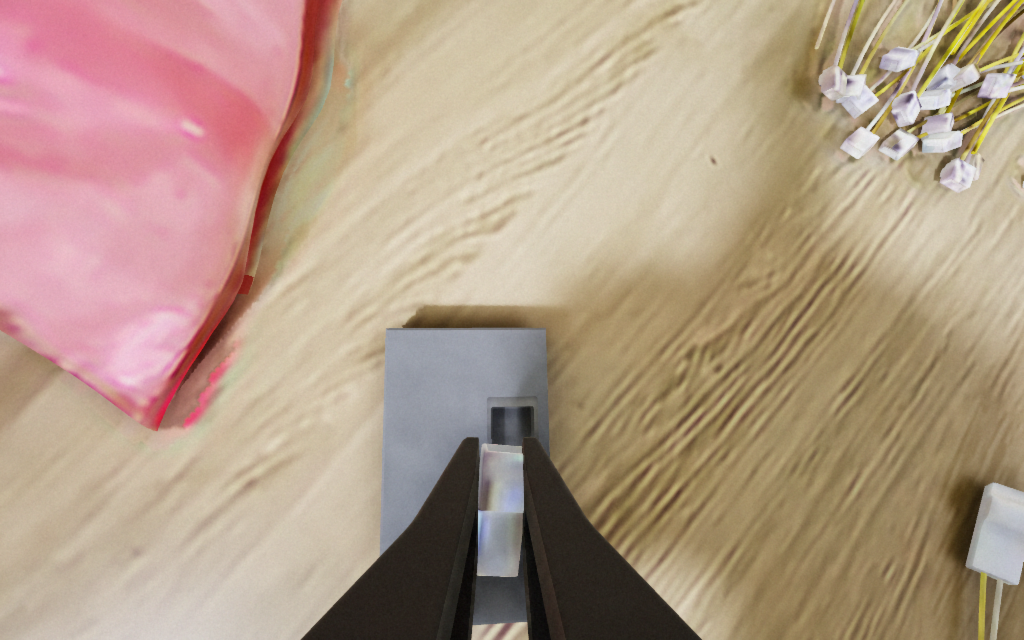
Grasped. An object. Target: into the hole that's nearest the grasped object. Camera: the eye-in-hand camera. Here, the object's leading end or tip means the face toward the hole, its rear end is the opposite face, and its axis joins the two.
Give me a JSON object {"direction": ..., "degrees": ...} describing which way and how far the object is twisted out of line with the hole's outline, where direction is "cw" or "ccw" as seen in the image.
{"direction": "cw", "degrees": 6}
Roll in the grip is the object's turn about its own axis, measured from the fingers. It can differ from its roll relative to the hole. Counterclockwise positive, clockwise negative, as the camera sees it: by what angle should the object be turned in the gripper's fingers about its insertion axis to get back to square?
6°
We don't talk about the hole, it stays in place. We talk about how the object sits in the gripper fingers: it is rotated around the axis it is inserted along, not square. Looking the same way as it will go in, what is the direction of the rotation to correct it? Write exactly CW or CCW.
CCW
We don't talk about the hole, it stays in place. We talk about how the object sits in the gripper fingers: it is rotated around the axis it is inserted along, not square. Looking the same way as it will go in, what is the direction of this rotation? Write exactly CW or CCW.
CW
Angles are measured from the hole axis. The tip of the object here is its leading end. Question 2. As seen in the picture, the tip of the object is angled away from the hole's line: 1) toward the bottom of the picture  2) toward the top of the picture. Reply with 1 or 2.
2
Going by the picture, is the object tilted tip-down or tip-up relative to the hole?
tip-up
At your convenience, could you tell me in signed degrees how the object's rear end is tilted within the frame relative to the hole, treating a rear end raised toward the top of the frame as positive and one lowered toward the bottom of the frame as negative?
-10°
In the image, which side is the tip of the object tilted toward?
Left
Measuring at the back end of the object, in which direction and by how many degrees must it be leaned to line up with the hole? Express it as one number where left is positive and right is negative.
+2°
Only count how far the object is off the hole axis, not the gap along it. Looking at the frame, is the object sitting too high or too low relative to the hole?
Too low
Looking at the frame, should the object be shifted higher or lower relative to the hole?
Higher
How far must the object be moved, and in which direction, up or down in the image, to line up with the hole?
8 mm up
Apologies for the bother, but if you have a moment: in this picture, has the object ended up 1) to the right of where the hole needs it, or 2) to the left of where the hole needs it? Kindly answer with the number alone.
2
